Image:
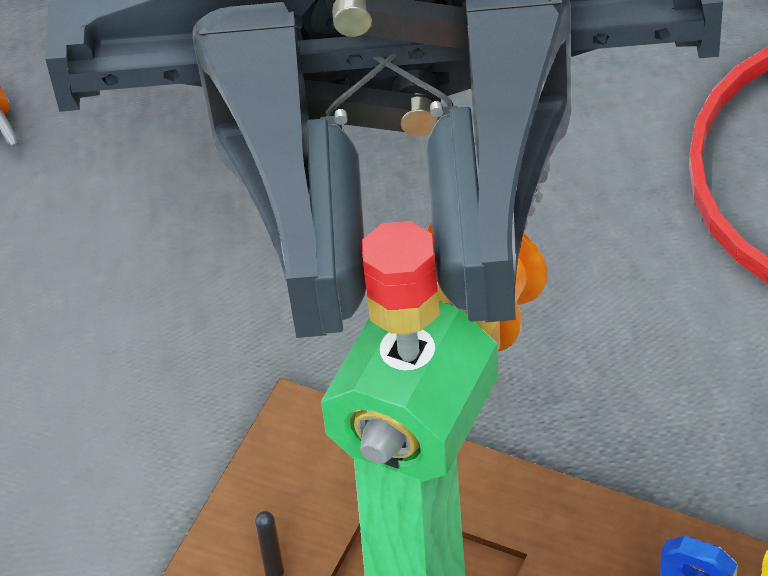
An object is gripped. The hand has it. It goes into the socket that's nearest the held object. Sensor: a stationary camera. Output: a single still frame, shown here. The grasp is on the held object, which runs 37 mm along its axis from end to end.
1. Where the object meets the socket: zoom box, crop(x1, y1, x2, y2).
crop(320, 270, 490, 440)
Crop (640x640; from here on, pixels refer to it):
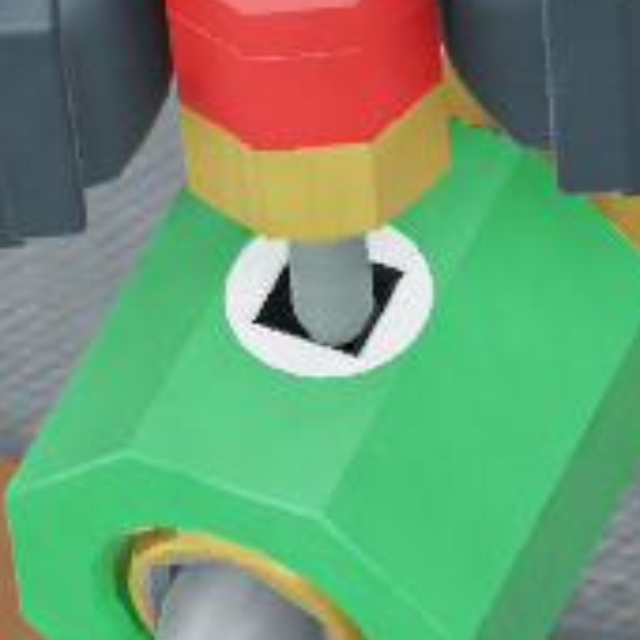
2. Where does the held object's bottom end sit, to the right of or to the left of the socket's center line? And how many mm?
0.3 mm right
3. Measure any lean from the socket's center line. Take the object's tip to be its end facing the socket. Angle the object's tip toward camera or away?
away
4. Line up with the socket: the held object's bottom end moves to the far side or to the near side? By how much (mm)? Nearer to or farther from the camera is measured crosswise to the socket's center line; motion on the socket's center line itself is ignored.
3.0 mm to the far side
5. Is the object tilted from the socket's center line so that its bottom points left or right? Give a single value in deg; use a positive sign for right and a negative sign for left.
1
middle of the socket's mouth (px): (328, 294)
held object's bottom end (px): (335, 326)
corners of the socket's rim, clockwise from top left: (302, 239), (398, 271), (353, 350), (257, 317)
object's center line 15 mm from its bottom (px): (319, 163)
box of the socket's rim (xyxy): [257, 239, 398, 350]
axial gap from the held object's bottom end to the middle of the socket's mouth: 0.6 mm
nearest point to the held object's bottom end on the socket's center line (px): (327, 288)
